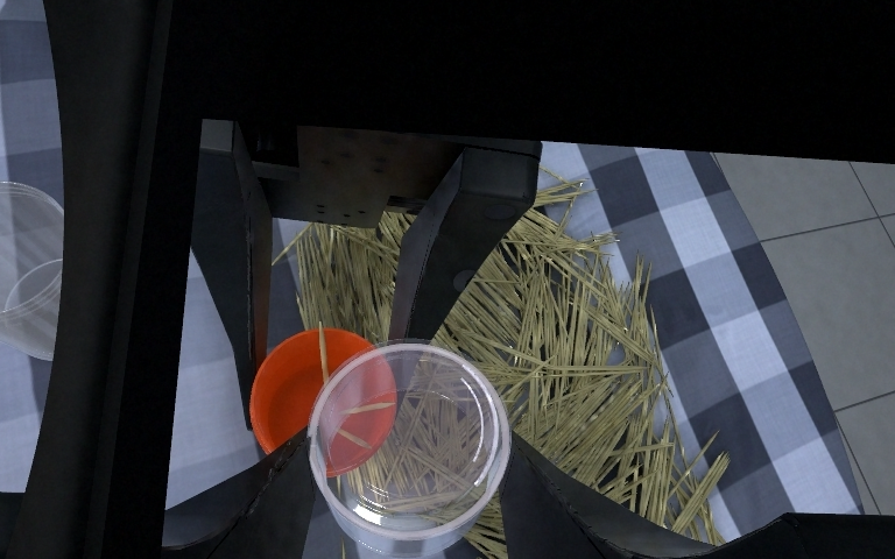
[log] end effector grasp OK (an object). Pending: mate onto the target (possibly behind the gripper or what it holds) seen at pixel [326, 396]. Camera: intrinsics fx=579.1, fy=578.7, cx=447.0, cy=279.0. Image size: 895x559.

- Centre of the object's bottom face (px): [408, 466]
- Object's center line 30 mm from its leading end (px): [410, 428]
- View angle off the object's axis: 17°
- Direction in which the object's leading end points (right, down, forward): [-0.07, 0.57, 0.82]
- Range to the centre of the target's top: 18.7 cm

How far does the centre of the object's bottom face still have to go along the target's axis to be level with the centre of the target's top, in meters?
Can't tell exactly from nearly end-on: about 0.0000 to 0.0180 m. A side view would help.
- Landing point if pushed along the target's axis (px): [401, 468]

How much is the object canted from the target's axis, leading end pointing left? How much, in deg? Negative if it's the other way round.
-8

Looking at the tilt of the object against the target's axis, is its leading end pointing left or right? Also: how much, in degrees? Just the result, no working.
Right, 8°

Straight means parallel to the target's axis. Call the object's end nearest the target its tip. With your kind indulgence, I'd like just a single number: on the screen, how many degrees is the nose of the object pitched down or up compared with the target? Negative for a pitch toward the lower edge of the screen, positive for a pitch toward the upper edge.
-14°

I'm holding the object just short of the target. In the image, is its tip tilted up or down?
Down

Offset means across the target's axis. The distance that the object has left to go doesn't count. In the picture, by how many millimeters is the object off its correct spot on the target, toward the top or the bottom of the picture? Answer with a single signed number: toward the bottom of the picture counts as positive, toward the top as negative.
+20.9 mm

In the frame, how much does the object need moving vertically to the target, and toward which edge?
20.9 mm, toward the top edge
